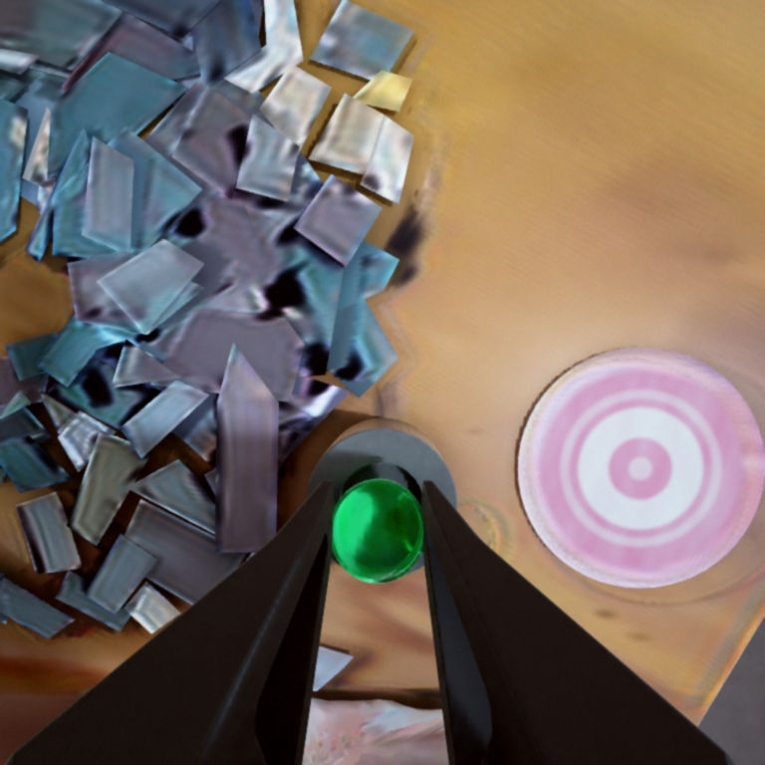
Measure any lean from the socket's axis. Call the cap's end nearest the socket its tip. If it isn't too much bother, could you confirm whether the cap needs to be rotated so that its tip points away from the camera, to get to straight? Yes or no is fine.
No
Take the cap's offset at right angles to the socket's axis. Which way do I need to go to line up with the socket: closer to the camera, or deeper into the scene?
Closer to the camera.
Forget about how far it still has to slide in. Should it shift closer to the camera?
Yes
